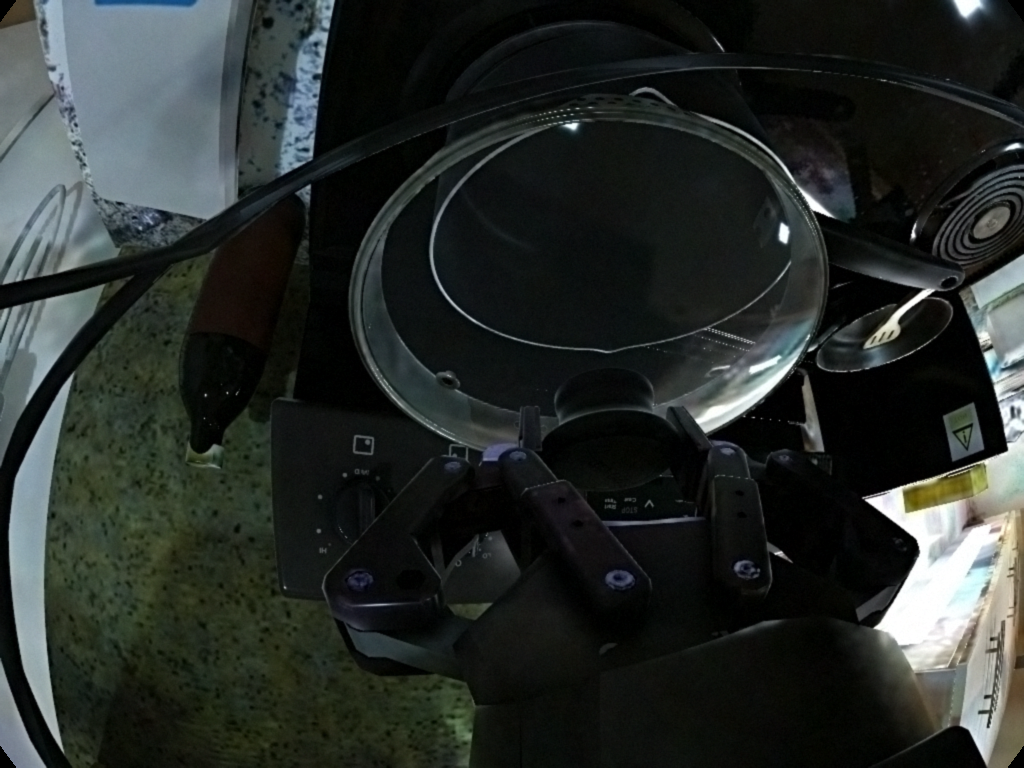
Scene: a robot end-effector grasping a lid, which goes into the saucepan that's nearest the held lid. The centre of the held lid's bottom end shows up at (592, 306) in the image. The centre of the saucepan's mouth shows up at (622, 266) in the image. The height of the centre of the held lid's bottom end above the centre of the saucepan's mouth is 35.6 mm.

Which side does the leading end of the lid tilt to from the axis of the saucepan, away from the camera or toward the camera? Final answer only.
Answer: away
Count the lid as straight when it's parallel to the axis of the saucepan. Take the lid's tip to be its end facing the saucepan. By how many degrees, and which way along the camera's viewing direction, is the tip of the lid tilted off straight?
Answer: 15° away from the camera
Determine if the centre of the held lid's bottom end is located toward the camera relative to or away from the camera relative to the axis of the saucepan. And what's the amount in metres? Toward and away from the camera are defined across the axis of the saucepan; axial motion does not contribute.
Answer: 0.0215 m toward
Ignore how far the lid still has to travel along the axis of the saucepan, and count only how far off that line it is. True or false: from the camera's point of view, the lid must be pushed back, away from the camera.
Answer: True
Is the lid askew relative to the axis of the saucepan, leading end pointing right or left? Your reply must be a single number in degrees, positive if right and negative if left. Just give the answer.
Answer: -1
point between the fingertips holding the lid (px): (600, 426)
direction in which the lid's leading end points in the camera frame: [0.03, -0.81, 0.59]
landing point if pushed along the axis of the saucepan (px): (583, 247)
